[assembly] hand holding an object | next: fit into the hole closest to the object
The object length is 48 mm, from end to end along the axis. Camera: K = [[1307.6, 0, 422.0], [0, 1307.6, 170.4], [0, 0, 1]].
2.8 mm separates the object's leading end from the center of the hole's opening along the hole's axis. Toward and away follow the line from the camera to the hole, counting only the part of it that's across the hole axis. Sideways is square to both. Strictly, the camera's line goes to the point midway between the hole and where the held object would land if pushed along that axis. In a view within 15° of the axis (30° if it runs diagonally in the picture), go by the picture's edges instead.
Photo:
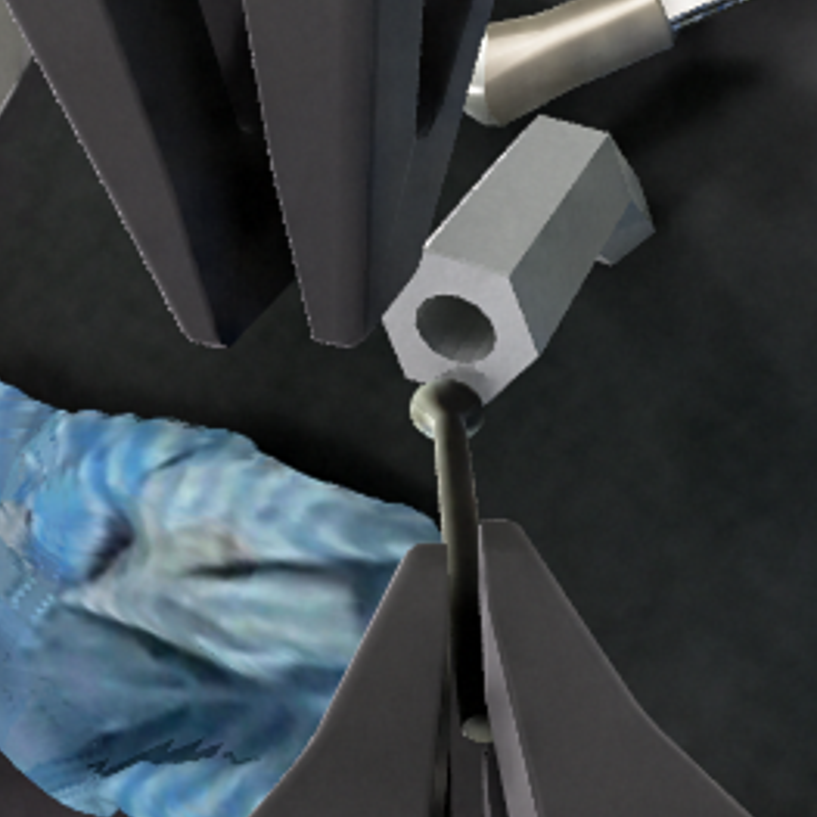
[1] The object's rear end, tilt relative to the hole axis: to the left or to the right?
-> Right

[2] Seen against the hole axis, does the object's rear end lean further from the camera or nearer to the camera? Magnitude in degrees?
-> Nearer, 14°

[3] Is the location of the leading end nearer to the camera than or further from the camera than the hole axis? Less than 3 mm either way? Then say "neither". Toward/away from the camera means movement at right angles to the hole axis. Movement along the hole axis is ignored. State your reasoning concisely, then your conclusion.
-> Leading end at (447, 406), hole at (455, 329)
Gap along the axis ≈ 2.8 mm
Pushed straight in, it lands at (456, 392)
Its miss has a component of 51.6 px further from the camera
Scale that way ≈ 7.34 px/mm
Offset = 51.6 / 7.34 = 7.0 mm
Answer: Further

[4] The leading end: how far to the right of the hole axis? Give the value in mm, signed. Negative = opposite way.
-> 4.1
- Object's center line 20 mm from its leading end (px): (452, 513)
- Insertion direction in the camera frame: [0.36, -0.37, 0.85]
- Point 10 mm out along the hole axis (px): (421, 375)
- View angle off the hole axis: 36°
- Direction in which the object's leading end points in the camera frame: [0.00, -0.34, 0.94]
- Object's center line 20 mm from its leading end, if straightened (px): (375, 515)
